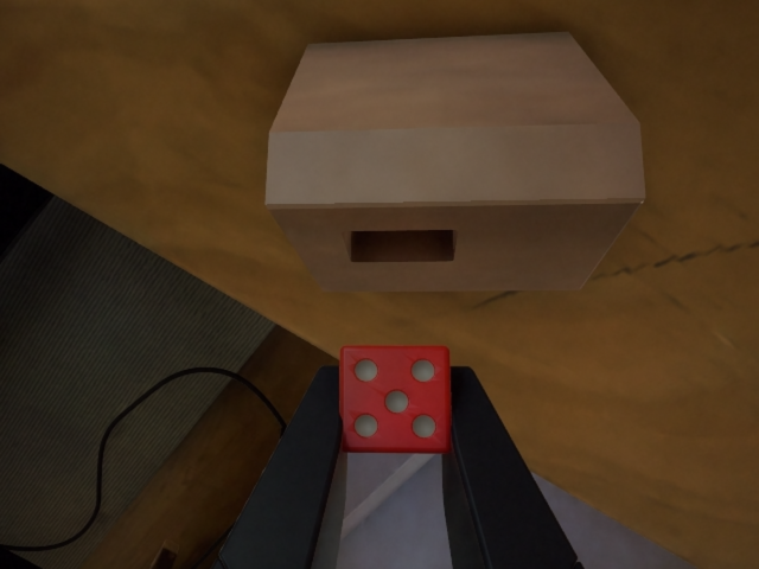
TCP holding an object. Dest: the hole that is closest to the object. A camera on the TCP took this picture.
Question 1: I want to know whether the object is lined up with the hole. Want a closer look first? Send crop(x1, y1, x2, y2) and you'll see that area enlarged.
crop(180, 130, 560, 510)
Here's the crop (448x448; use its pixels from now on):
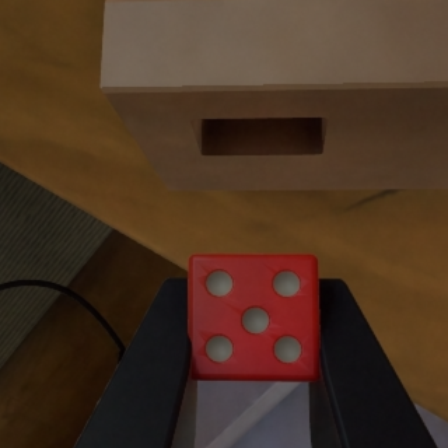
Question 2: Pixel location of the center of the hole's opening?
x=260, y=138
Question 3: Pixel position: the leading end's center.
x=253, y=260
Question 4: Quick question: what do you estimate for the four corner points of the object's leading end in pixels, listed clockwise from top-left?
x=184, y=252, x=317, y=253, x=315, y=268, x=198, y=267
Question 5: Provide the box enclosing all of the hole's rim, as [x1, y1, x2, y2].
[185, 117, 327, 155]
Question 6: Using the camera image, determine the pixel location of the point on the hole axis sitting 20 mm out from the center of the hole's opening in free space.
x=258, y=277
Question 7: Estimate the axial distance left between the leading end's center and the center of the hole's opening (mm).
19
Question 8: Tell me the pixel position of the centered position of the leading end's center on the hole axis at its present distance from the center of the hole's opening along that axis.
x=259, y=273
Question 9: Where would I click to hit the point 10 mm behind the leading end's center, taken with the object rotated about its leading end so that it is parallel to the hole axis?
x=253, y=341
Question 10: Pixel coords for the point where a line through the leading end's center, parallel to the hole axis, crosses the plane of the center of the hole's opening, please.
x=255, y=114
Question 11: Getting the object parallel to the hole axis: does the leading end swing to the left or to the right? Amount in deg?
0 degrees
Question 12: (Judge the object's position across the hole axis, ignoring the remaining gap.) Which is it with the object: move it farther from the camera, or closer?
Move it farther from the camera, 10 mm.
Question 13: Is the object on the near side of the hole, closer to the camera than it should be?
Yes
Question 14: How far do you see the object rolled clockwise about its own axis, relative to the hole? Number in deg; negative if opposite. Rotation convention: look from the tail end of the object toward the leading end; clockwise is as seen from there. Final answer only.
1
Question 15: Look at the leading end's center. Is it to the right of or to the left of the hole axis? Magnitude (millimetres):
1 mm left
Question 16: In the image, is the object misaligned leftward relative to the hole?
Yes
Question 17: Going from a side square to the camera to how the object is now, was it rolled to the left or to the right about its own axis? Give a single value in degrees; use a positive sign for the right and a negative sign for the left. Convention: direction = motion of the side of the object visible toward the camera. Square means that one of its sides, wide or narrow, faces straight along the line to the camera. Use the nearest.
-3
